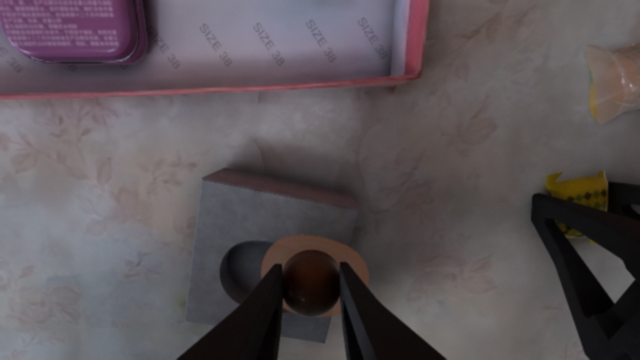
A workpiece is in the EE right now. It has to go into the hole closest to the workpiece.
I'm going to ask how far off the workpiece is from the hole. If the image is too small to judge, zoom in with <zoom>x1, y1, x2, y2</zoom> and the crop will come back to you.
<zoom>160, 70, 450, 360</zoom>
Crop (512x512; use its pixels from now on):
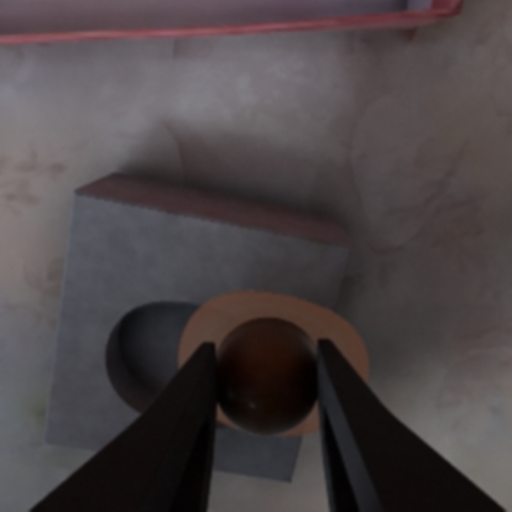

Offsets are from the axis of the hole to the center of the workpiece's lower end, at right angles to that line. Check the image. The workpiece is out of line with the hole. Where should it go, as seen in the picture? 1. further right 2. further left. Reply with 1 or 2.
2

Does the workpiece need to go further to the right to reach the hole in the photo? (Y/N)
N

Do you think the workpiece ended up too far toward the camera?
Yes

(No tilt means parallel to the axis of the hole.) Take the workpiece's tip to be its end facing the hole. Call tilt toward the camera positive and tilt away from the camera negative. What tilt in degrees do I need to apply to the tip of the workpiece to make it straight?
+4°

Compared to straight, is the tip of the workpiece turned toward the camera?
No

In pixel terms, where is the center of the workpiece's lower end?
(274, 361)

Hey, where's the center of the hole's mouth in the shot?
(195, 365)

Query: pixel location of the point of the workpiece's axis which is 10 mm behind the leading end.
(274, 382)

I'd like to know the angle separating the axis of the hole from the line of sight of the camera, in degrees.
34

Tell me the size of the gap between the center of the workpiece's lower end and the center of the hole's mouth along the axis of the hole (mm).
10.4

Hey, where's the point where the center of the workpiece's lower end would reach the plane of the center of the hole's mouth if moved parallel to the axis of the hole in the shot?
(274, 339)

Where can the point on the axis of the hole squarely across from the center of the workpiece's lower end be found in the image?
(188, 388)
